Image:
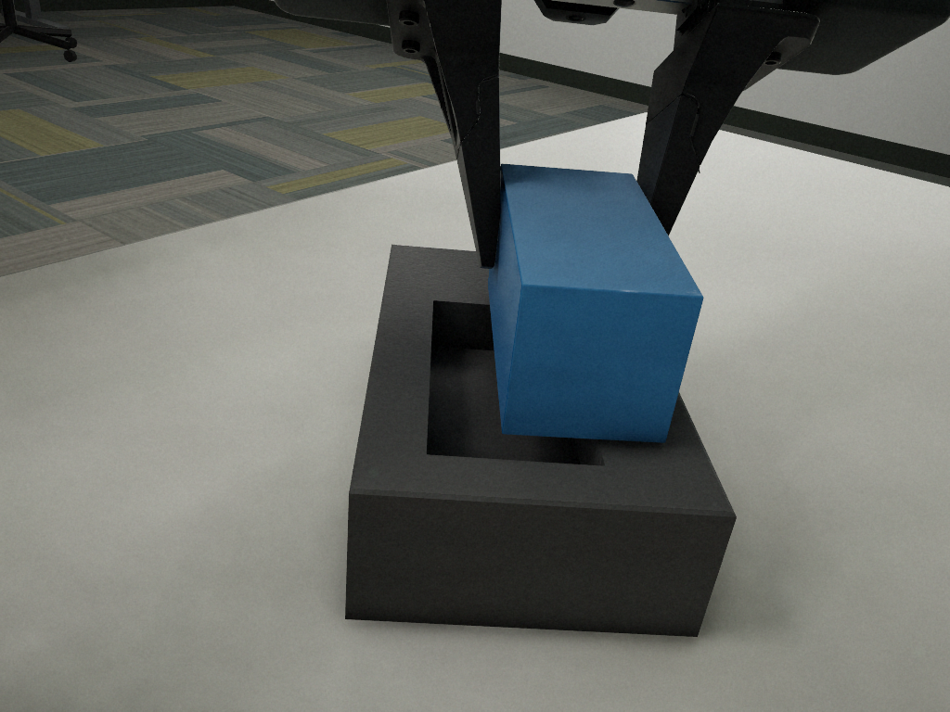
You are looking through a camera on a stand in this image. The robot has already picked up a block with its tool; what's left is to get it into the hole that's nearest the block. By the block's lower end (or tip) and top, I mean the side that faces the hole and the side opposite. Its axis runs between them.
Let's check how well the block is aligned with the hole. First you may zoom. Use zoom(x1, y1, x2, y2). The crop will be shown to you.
zoom(360, 180, 840, 660)
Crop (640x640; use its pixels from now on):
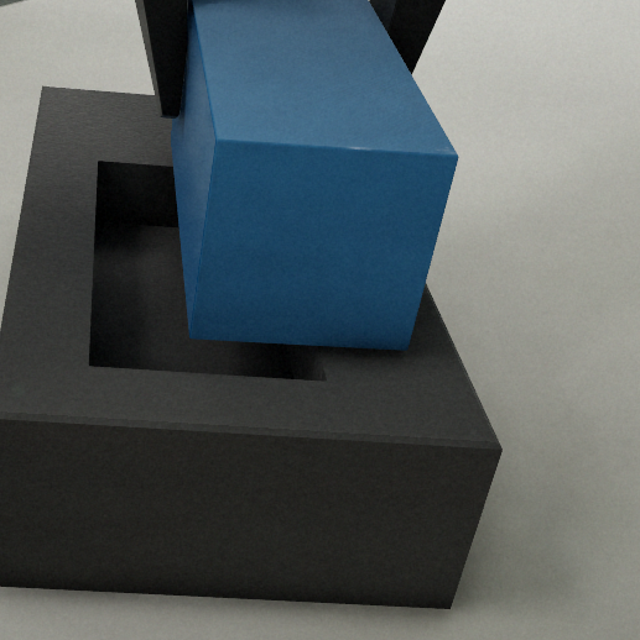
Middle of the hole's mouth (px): (195, 254)
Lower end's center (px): (272, 230)
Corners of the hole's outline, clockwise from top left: (97, 160), (271, 174), (327, 381), (88, 366)
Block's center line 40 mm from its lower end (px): (302, 53)
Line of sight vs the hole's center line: 60°
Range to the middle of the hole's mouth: 22.4 cm
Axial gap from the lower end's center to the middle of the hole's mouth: 2.8 mm
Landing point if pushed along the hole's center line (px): (270, 241)
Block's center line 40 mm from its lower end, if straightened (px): (303, 50)

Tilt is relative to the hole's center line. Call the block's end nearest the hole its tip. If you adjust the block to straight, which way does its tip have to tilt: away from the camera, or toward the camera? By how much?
Toward the camera, 2 degrees

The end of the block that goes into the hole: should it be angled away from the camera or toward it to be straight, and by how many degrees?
Toward the camera, 2°

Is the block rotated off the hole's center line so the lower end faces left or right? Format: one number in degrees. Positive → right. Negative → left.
0

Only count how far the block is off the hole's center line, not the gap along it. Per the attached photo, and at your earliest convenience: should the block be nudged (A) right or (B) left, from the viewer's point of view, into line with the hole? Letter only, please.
B

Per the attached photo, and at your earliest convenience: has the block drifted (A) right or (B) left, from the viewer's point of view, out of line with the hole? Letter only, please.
A

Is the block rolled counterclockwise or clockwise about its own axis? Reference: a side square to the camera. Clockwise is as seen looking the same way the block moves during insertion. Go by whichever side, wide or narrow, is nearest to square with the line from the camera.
Counterclockwise

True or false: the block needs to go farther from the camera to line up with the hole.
False
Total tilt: 2°
